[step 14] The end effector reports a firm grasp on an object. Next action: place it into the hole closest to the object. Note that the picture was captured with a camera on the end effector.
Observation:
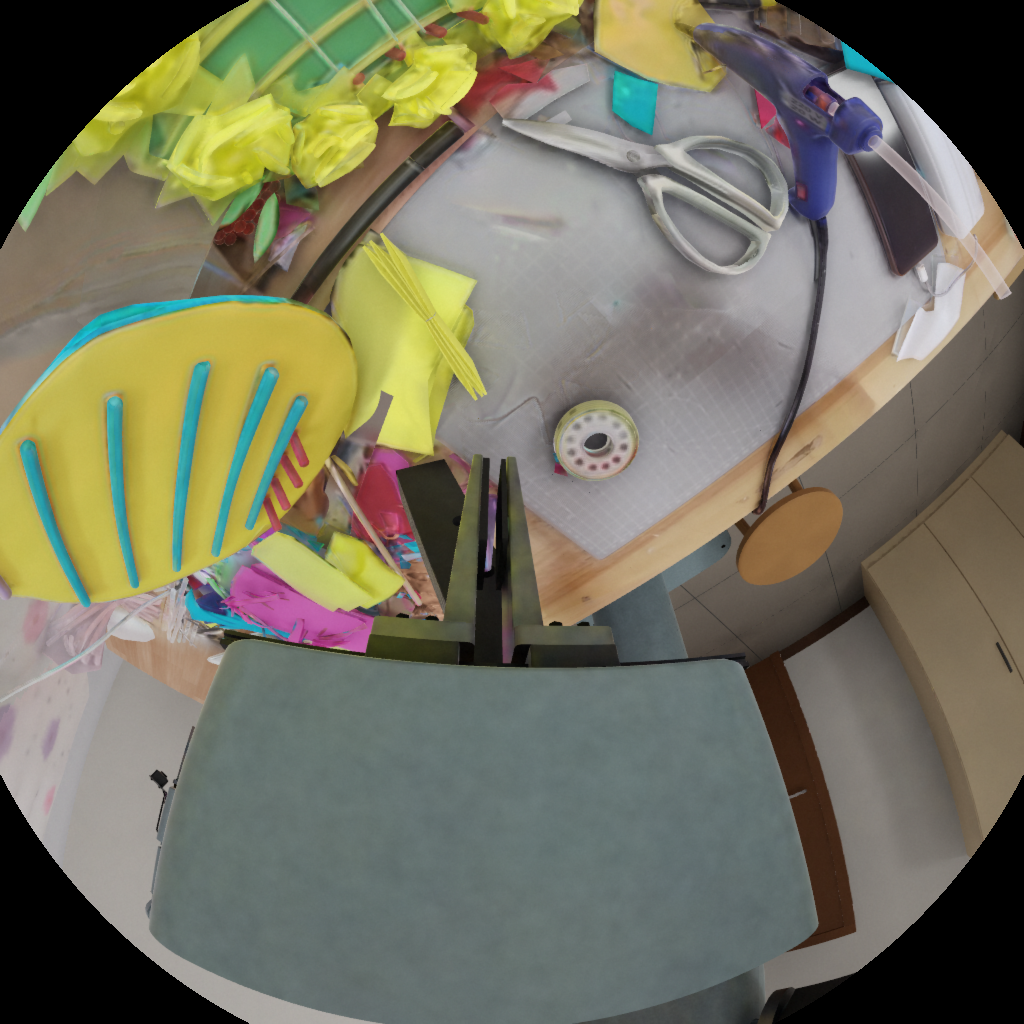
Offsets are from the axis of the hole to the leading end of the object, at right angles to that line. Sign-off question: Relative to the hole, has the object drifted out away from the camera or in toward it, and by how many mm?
In toward the camera, 1.5 mm
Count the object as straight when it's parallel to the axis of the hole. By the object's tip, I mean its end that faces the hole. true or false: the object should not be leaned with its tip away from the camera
false
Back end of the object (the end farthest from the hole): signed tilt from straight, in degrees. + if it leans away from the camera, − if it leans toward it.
13.6°
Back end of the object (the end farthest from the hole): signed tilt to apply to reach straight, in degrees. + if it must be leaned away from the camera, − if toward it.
-13.6°
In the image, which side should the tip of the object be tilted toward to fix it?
Right
